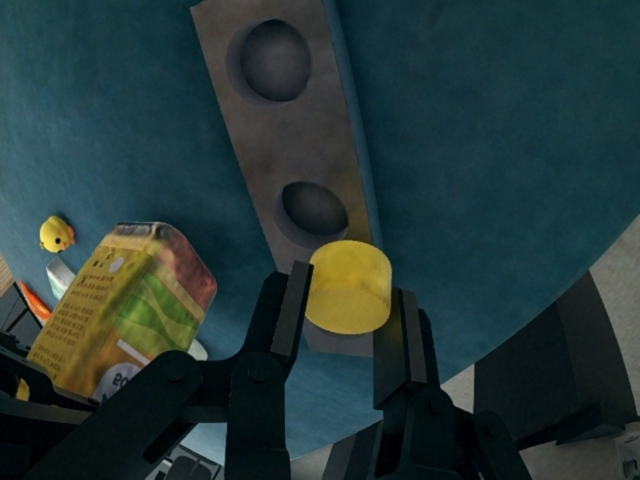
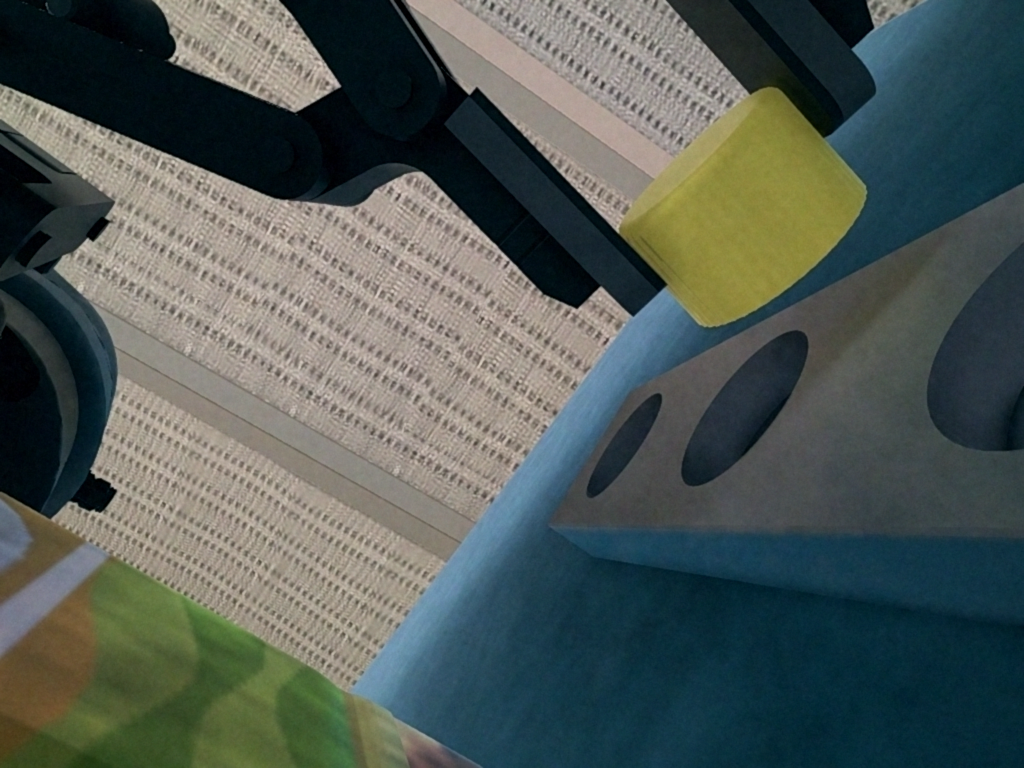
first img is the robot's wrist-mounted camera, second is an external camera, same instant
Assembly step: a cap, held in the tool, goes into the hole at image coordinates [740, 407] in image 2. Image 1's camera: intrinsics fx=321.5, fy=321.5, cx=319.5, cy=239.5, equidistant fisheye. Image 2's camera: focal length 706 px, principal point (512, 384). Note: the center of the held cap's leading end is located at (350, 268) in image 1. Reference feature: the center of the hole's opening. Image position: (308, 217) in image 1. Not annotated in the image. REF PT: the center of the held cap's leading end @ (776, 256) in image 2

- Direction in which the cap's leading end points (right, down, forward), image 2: [0.71, 0.68, 0.17]

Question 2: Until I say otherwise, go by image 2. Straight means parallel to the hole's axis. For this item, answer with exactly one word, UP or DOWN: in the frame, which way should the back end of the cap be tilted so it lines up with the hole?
DOWN

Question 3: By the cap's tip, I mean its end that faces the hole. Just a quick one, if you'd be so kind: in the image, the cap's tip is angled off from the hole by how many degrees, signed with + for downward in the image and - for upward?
+10.6°
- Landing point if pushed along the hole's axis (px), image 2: (840, 302)

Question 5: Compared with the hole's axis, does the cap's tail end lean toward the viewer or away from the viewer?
Toward

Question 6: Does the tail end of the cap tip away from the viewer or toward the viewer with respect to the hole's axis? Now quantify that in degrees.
Toward, 5.5°

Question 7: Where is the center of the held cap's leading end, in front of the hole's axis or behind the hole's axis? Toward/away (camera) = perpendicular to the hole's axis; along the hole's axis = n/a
In front

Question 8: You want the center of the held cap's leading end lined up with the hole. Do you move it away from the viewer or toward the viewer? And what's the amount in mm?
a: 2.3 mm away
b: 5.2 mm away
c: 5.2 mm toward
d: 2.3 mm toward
b
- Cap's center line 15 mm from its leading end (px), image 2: (710, 184)
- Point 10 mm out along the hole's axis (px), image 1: (300, 231)

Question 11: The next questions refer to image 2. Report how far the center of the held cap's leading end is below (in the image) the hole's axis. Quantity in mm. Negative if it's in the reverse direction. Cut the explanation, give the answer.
-22.1

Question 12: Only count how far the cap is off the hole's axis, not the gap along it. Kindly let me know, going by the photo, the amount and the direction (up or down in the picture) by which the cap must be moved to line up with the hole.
Down, 22.1 mm
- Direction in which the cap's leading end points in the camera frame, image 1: [0.15, -0.70, 0.70]
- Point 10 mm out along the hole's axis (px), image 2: (691, 373)
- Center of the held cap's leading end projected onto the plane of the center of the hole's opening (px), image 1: (357, 249)
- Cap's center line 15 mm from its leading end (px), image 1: (346, 302)

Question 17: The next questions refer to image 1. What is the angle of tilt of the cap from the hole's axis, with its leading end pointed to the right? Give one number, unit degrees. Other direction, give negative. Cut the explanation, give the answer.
-10.9

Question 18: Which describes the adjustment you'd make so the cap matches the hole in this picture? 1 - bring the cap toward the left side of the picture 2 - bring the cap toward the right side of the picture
1

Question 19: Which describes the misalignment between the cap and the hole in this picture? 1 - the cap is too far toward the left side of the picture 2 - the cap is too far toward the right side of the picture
2
